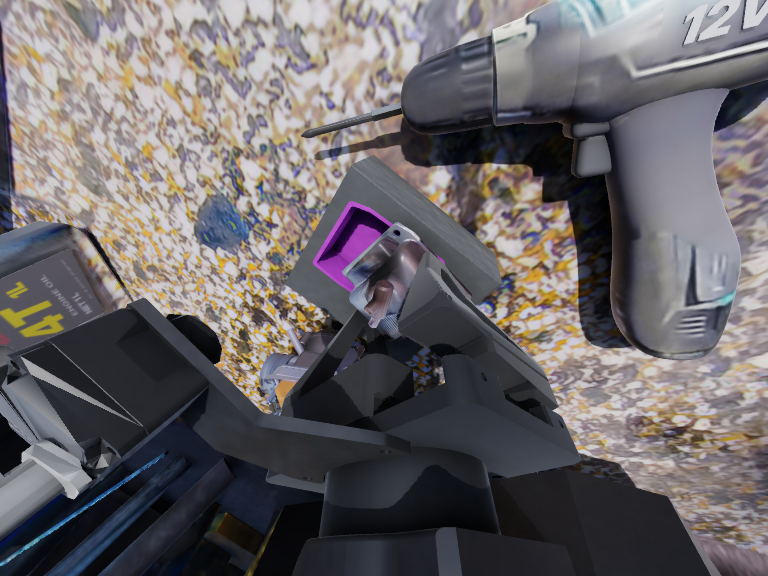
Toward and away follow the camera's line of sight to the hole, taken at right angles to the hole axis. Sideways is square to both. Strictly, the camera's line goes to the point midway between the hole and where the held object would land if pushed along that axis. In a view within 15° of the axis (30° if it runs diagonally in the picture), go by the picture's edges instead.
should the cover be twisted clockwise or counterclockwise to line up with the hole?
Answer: counterclockwise

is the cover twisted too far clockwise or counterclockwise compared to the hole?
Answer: clockwise

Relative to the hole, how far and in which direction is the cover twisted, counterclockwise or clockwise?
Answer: It's twisted 10° clockwise.

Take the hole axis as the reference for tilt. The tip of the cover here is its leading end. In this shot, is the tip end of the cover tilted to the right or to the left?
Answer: It's tilted to the right.

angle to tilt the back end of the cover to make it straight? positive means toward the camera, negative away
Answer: -2°

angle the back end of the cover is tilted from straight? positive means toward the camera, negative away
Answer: +2°

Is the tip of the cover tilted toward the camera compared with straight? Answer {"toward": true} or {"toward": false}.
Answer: {"toward": false}

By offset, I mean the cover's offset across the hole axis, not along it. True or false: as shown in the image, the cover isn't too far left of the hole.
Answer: True
